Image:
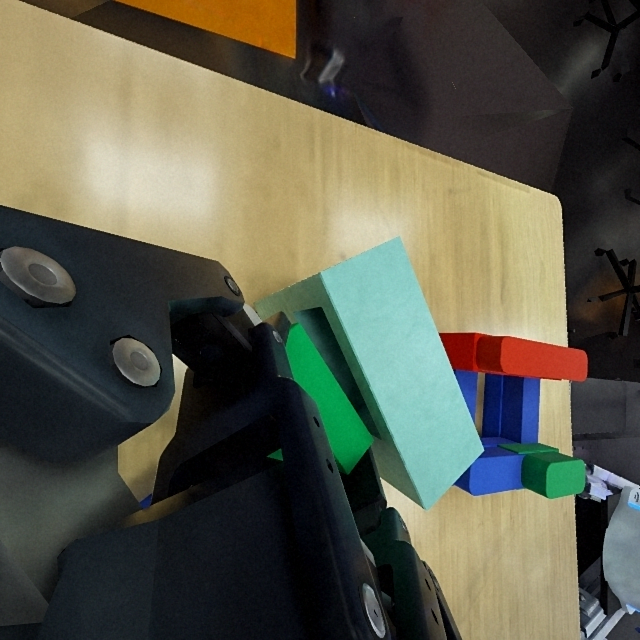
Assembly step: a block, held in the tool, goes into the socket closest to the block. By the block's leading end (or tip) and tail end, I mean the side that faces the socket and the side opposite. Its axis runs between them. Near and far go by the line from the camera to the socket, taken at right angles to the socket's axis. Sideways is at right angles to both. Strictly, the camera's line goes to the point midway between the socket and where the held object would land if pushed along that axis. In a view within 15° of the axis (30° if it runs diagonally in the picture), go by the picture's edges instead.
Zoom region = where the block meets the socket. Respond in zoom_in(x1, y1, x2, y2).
zoom_in(240, 280, 470, 510)
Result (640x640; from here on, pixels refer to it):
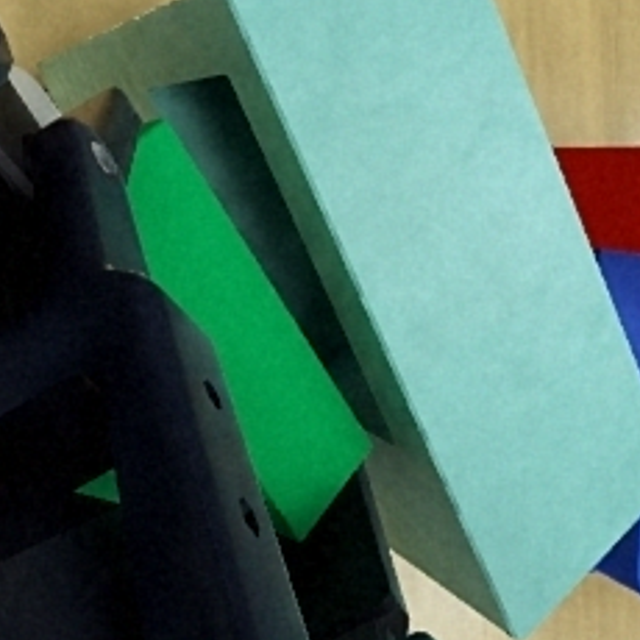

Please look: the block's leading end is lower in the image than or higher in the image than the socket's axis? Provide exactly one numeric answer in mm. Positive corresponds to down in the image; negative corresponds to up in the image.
+0.6

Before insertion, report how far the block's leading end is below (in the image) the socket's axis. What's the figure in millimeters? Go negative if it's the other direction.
+0.6

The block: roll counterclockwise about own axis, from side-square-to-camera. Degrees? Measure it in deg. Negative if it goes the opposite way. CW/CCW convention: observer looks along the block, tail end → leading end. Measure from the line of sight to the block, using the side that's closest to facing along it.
-24.0

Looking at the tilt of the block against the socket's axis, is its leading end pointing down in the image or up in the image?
Up

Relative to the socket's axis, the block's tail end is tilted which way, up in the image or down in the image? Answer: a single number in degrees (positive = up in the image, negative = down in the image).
-10.4

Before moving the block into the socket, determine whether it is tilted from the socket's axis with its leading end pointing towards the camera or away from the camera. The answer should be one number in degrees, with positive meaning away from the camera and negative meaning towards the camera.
+6.8

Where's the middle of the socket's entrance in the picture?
(262, 254)

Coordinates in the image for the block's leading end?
(219, 286)

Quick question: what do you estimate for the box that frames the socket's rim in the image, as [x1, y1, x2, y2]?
[147, 73, 397, 447]

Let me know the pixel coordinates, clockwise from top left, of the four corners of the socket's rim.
(147, 89), (227, 73), (397, 447), (289, 390)

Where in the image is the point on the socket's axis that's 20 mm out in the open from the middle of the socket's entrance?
(167, 316)

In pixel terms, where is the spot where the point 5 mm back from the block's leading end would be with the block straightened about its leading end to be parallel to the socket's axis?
(195, 302)

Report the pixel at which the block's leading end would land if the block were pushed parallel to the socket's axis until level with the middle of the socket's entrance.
(267, 255)
